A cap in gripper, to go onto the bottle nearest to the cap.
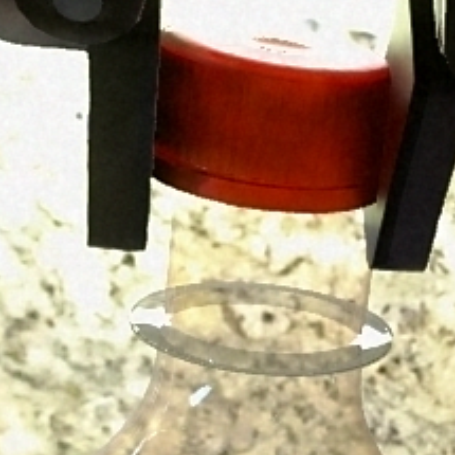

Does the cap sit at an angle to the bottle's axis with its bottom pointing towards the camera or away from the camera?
Away
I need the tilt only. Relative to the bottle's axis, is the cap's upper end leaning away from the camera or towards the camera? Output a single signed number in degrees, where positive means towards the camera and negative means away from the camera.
3
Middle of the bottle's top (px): [266, 318]
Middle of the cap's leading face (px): [265, 175]
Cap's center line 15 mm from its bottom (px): [278, 60]
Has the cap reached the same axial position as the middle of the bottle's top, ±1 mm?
No
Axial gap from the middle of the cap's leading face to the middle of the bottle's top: 19.3 mm
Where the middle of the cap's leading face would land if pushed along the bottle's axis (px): [250, 317]
